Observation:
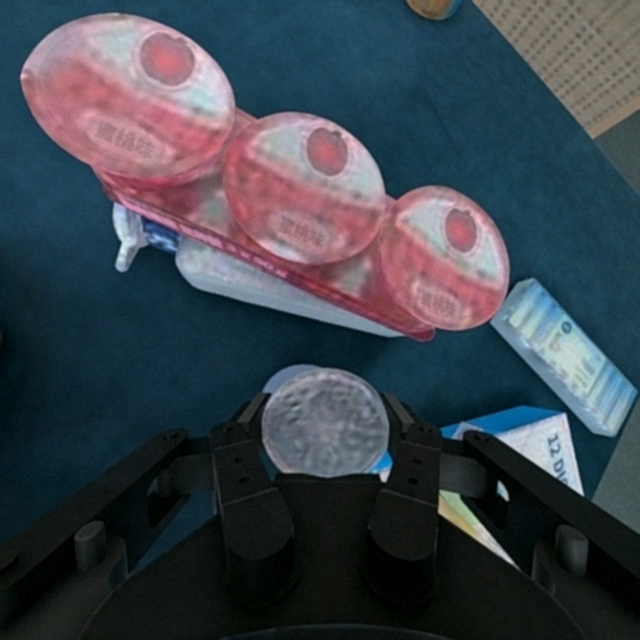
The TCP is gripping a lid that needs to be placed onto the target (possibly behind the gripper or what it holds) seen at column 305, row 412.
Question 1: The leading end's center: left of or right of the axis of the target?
right

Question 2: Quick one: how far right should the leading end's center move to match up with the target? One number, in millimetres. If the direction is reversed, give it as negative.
-3

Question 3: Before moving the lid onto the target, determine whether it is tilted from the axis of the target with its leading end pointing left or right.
right

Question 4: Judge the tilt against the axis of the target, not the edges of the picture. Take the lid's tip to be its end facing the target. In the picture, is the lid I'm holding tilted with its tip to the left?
No

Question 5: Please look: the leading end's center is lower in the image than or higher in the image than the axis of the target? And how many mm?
1 mm higher

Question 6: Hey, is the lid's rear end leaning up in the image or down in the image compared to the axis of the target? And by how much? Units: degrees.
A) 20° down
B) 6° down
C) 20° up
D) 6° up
A

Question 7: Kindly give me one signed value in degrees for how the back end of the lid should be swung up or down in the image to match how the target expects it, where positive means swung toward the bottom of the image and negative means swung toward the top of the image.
-20°

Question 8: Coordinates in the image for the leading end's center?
(324, 425)

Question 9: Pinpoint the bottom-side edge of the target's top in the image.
(305, 462)

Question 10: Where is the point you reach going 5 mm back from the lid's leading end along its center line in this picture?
(324, 431)

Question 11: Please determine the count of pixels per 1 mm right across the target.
1.6

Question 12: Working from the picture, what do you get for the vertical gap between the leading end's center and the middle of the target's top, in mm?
37

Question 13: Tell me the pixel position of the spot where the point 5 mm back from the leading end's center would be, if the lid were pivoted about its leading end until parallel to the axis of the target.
(327, 427)

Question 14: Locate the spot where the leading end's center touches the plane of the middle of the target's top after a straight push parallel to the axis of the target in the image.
(309, 411)

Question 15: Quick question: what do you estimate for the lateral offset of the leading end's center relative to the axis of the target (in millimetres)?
3
